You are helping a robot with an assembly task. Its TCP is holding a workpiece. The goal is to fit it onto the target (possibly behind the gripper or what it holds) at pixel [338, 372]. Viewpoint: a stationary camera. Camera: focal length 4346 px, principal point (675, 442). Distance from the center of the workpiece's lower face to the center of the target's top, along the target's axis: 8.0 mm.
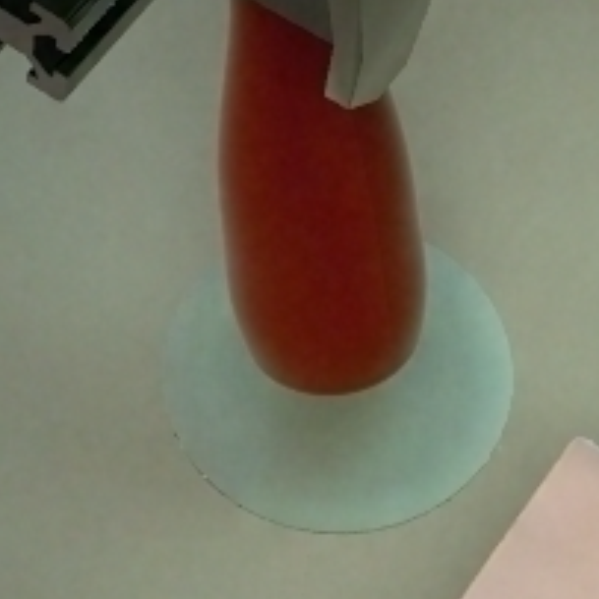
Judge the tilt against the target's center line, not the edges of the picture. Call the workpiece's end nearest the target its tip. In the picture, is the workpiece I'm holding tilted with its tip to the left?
No
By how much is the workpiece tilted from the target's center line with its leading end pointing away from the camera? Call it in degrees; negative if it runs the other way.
-14.8
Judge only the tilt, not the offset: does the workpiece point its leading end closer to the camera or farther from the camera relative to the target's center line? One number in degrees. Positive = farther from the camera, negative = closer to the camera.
-14.8
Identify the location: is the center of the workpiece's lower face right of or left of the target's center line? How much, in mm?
1 mm left
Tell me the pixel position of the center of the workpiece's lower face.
(334, 333)
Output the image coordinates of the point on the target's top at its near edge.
(330, 531)
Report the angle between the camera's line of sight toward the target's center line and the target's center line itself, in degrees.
26.8
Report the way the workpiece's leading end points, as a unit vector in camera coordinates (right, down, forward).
[0.02, 0.65, 0.76]
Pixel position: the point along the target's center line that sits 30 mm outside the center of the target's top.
(345, 223)
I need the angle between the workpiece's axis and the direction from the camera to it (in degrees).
42.5
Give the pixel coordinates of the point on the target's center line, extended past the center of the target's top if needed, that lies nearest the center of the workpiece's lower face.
(340, 334)
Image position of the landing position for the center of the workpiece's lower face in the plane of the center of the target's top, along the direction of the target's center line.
(332, 371)
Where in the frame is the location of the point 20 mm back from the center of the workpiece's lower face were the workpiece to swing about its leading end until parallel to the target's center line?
(339, 233)
